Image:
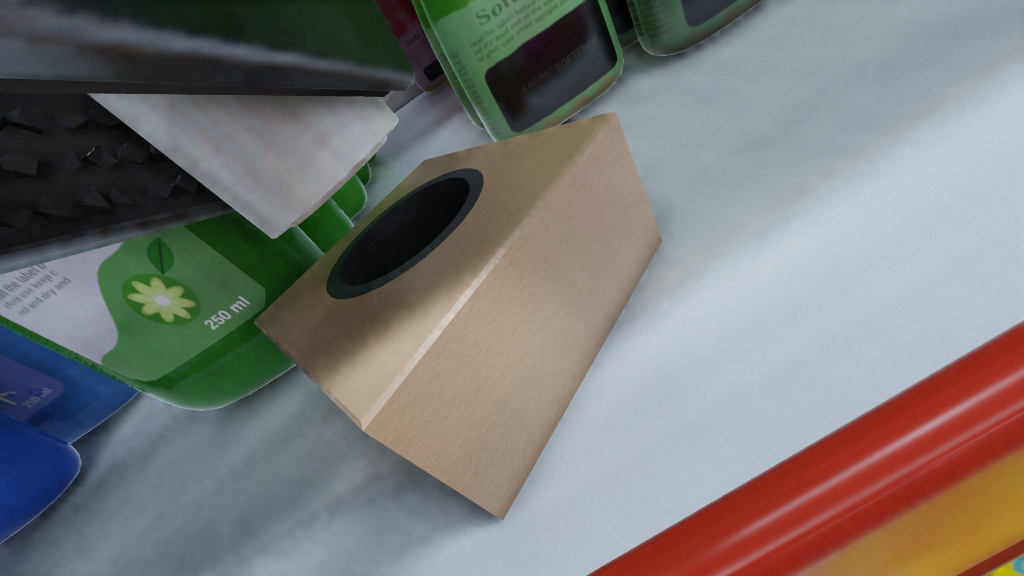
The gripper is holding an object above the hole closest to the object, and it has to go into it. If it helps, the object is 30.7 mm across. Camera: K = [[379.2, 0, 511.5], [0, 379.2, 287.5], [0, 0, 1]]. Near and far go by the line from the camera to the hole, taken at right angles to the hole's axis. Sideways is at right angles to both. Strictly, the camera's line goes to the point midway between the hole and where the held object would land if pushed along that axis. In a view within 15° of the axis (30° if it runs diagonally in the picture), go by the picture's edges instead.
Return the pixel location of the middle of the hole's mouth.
(403, 227)

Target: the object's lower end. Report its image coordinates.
(341, 181)

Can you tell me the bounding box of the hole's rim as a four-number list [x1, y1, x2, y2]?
[339, 177, 469, 286]

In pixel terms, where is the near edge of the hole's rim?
(424, 248)

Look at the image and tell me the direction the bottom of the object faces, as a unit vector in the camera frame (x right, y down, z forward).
[0.59, 0.63, 0.50]

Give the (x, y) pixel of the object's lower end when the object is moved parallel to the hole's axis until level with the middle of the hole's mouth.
(391, 237)

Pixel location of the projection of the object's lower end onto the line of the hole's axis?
(354, 170)

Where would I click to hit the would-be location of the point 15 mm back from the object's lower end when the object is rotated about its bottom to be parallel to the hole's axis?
(271, 104)

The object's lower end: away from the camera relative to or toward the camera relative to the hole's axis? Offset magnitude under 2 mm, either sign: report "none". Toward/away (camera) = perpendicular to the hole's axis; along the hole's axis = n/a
none

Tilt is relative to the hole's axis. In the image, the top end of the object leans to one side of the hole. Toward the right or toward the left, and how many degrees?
Toward the left, 5°

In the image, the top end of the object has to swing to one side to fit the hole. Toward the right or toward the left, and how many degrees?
Toward the right, 5°

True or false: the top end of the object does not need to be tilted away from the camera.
True

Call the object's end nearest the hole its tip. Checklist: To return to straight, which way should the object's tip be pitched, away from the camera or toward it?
The tip should be pitched 5° away from the camera.
